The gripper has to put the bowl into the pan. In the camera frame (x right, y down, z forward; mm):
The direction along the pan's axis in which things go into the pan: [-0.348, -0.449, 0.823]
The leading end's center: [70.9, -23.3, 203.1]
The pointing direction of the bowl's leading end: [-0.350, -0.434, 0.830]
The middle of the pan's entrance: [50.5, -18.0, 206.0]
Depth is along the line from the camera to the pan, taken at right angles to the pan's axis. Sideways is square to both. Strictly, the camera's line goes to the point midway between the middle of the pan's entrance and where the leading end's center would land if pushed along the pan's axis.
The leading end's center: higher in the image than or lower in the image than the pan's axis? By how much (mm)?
15.5 mm higher
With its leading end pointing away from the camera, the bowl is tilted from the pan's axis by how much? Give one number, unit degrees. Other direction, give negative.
0
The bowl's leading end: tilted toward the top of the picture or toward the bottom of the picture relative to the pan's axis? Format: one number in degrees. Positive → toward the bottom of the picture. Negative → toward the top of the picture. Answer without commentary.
+1
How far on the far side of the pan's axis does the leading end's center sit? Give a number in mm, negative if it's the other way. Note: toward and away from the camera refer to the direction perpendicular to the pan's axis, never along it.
+12.8
